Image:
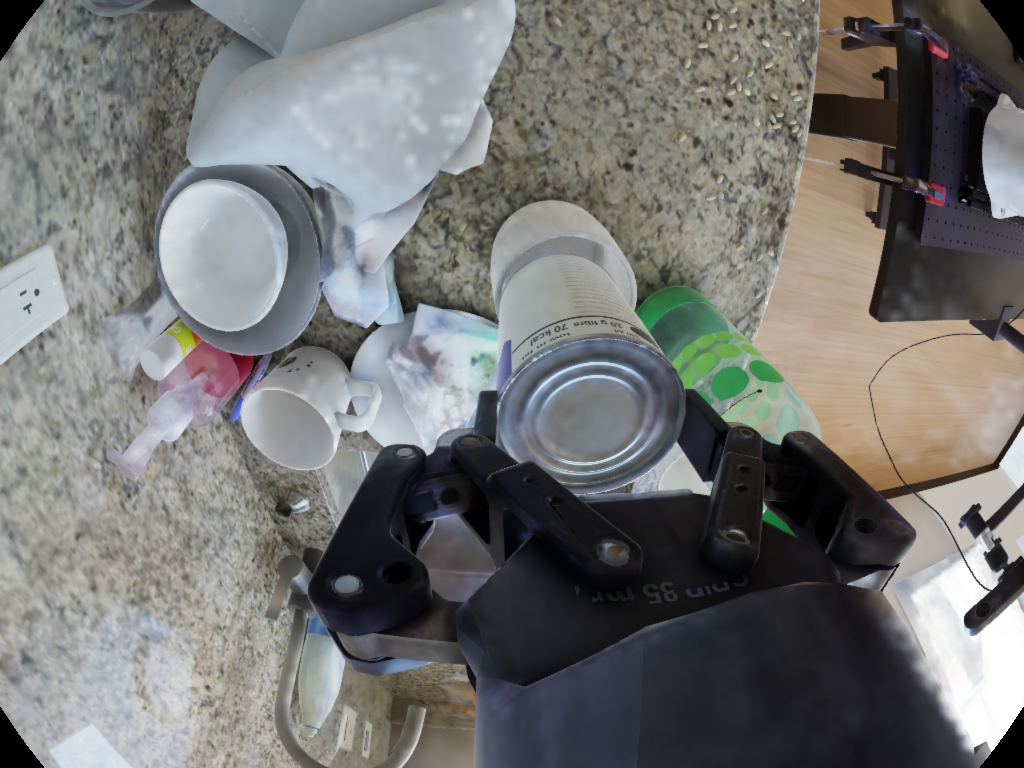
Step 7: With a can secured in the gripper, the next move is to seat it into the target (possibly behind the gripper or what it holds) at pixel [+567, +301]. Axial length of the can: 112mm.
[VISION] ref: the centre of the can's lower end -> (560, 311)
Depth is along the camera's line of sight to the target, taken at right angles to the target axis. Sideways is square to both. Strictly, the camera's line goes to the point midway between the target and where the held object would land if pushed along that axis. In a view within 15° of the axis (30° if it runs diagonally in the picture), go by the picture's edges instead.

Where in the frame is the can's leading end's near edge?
(540, 255)

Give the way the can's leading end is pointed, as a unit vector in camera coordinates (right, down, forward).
[-0.01, -0.53, 0.85]

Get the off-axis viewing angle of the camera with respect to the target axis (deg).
24 degrees

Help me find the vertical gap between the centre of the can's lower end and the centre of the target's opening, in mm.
4 mm

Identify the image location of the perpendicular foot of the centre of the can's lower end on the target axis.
(568, 303)

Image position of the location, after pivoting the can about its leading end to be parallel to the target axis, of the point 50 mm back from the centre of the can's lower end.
(572, 352)

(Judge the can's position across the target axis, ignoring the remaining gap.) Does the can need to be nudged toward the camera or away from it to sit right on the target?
Toward it

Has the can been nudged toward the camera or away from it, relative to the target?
Away from it

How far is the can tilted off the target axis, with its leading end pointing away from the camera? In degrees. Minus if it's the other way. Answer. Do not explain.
2

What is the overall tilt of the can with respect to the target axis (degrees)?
2 degrees
